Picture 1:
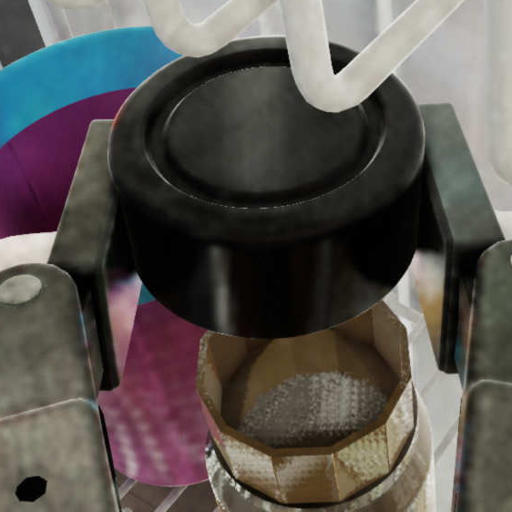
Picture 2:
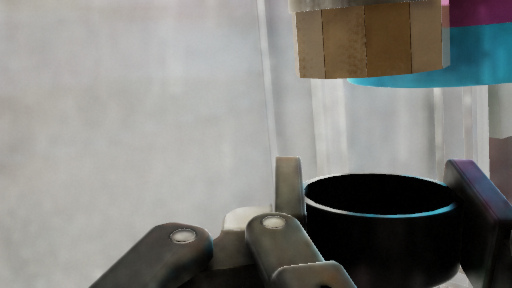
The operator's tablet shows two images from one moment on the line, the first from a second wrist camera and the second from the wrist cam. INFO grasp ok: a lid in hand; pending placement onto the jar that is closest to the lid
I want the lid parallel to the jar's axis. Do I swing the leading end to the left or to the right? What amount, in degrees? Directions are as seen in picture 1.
right, 4°

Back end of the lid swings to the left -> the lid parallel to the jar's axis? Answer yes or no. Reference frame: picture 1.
yes

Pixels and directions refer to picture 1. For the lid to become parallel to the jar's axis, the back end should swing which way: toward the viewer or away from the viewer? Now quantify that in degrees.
away, 1°

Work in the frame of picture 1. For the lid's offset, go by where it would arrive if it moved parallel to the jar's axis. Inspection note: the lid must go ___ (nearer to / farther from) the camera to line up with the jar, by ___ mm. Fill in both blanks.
Nearer to, 1.8 mm

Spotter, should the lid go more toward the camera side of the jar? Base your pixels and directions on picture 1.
Yes

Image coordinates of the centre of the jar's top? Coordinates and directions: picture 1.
[300, 357]

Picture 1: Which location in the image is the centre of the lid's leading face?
[273, 221]

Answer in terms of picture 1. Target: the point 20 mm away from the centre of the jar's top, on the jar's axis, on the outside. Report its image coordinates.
[287, 282]

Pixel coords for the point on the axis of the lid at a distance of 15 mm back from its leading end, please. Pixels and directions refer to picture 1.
[266, 147]

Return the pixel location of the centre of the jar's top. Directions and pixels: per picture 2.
[371, 70]

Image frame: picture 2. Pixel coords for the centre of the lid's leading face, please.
[377, 191]

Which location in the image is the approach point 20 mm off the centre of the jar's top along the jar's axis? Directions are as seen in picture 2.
[374, 148]

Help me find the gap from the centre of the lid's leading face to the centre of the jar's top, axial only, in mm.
32.3 mm

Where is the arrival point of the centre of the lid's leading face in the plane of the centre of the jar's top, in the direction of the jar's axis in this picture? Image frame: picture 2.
[372, 69]

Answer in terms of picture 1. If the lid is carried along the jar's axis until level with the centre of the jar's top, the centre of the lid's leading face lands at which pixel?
[297, 348]

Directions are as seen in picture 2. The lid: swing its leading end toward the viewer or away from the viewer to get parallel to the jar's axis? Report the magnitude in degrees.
toward, 1°
